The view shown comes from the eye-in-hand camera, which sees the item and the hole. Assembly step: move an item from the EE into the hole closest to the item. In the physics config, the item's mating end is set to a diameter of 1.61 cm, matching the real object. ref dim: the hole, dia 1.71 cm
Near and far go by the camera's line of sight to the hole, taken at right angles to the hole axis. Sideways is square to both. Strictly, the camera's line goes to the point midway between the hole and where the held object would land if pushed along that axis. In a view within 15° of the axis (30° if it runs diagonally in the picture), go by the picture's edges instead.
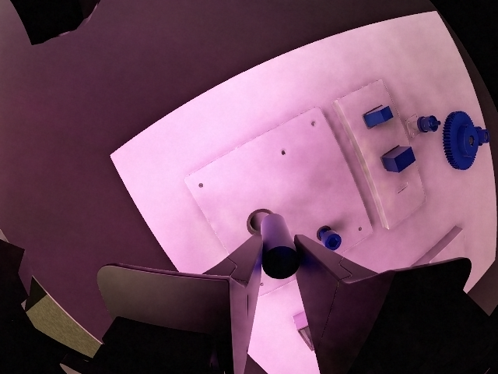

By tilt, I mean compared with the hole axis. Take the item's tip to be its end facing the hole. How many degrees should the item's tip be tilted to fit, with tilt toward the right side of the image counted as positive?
-4°
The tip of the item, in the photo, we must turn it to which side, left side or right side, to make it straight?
left
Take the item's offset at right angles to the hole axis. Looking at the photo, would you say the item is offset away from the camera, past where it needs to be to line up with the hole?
No
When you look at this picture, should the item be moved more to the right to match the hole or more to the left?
left
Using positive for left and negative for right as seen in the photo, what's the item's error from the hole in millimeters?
-6.9 mm
